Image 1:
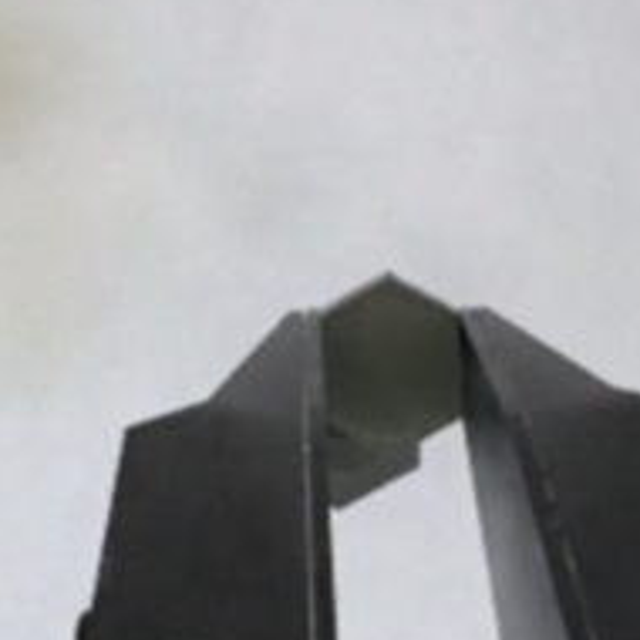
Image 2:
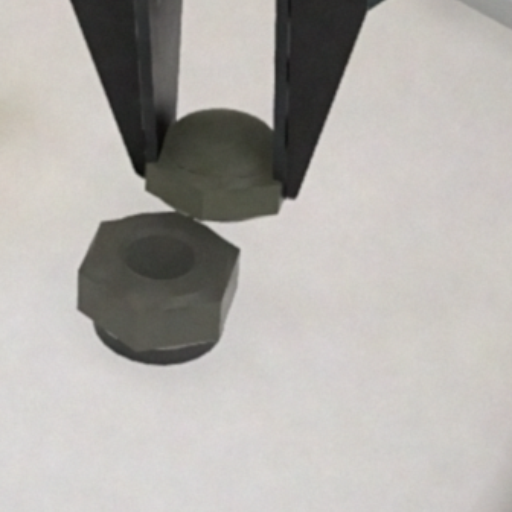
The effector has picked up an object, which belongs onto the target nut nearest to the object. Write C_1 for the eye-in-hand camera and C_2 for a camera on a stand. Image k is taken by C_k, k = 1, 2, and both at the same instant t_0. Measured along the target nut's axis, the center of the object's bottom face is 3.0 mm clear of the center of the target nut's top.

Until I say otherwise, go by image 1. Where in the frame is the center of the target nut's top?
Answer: (340, 428)

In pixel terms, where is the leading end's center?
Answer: (387, 358)

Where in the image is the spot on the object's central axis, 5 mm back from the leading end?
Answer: (391, 371)

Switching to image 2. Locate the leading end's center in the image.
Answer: (218, 191)

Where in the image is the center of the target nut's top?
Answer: (160, 252)

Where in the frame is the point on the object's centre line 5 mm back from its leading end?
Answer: (222, 146)

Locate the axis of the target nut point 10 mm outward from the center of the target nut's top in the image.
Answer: (165, 168)

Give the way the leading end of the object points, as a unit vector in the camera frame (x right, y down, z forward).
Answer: [-0.01, 0.89, 0.45]

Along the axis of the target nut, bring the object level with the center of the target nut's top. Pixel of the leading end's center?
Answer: (217, 215)

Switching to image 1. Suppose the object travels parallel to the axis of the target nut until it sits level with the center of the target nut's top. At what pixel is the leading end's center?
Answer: (384, 346)

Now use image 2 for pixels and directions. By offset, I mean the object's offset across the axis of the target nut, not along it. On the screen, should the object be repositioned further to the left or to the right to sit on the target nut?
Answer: It should be repositioned further to the left.

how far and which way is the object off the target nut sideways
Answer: 5.1 mm right

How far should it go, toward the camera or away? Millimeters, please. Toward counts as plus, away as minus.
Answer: +6.5 mm

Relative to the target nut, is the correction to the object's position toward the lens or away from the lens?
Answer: Toward the lens

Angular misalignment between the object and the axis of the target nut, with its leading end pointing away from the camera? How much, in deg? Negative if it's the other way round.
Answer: -7

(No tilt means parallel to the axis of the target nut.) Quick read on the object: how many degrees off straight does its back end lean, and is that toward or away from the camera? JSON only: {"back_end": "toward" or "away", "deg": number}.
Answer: {"back_end": "away", "deg": 7}
